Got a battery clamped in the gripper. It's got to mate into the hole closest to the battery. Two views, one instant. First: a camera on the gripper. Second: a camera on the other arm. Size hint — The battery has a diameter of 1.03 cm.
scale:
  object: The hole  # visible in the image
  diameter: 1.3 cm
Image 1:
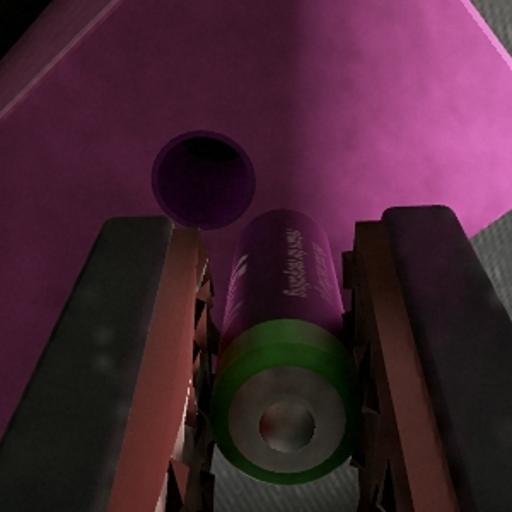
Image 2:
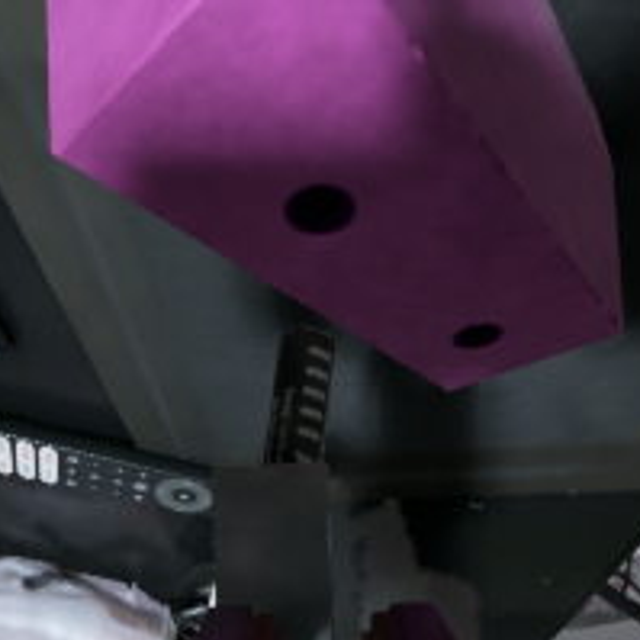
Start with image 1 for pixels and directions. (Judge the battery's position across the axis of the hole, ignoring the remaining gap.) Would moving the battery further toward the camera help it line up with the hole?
No

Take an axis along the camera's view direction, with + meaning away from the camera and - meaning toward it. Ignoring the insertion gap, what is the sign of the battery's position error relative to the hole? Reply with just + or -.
-

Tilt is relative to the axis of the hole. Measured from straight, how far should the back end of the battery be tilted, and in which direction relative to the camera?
10.2°, away from the camera

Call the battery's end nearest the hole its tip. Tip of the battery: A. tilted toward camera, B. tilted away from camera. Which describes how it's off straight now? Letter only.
B

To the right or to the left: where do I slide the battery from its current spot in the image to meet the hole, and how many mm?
To the left, 10.8 mm

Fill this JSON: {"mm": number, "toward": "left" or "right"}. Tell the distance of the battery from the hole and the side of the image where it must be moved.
{"mm": 10.8, "toward": "left"}

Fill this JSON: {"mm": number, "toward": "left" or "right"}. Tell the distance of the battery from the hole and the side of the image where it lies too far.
{"mm": 10.8, "toward": "right"}
